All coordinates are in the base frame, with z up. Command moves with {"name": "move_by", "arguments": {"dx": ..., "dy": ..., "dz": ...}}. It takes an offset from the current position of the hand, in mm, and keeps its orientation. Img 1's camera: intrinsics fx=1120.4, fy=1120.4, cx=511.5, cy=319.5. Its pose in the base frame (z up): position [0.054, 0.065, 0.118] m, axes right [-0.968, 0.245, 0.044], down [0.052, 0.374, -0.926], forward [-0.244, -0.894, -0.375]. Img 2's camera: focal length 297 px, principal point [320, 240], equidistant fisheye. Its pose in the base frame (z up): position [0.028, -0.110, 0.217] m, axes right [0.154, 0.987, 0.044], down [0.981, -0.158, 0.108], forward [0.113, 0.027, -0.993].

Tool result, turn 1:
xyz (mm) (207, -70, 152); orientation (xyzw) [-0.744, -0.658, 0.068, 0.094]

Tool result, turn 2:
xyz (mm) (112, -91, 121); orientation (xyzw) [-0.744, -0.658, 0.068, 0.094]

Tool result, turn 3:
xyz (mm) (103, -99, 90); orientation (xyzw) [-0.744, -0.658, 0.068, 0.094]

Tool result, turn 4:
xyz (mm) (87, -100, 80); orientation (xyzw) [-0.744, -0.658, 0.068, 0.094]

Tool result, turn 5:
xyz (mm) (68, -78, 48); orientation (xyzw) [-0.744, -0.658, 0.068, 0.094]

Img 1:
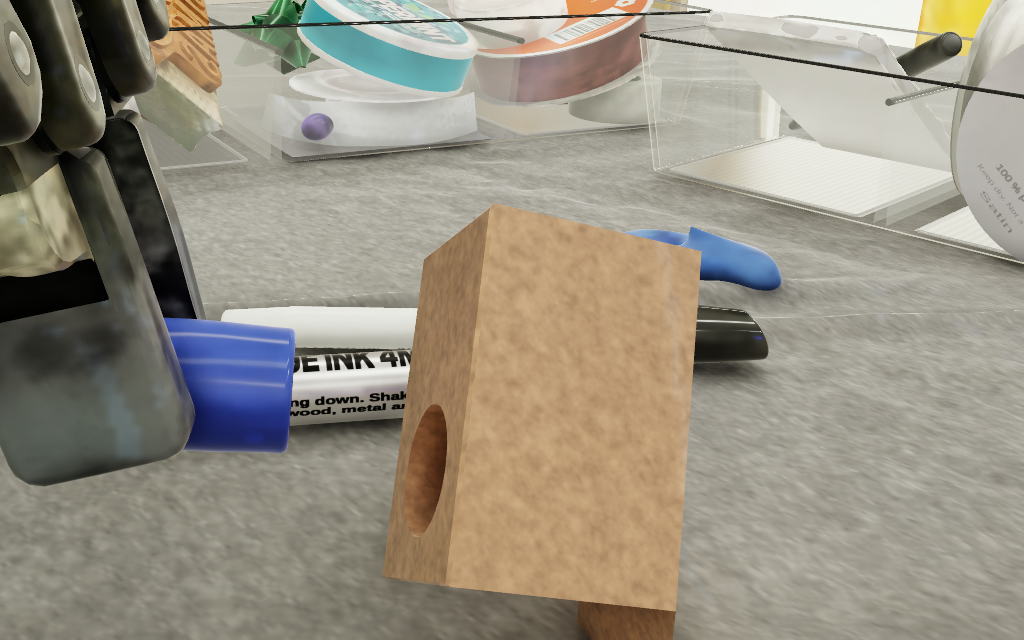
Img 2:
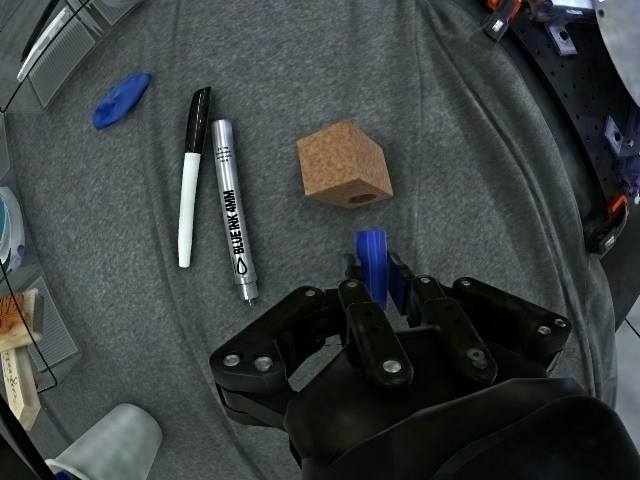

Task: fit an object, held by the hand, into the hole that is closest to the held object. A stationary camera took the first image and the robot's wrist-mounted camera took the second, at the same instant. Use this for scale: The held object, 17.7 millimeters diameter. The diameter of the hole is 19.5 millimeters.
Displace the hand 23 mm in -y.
{"name": "move_by", "arguments": {"dx": 0, "dy": -23, "dz": 0}}

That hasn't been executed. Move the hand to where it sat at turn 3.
{"name": "move_by", "arguments": {"dx": 35, "dy": -21, "dz": 42}}

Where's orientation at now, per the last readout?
[-0.744, -0.658, 0.068, 0.094]
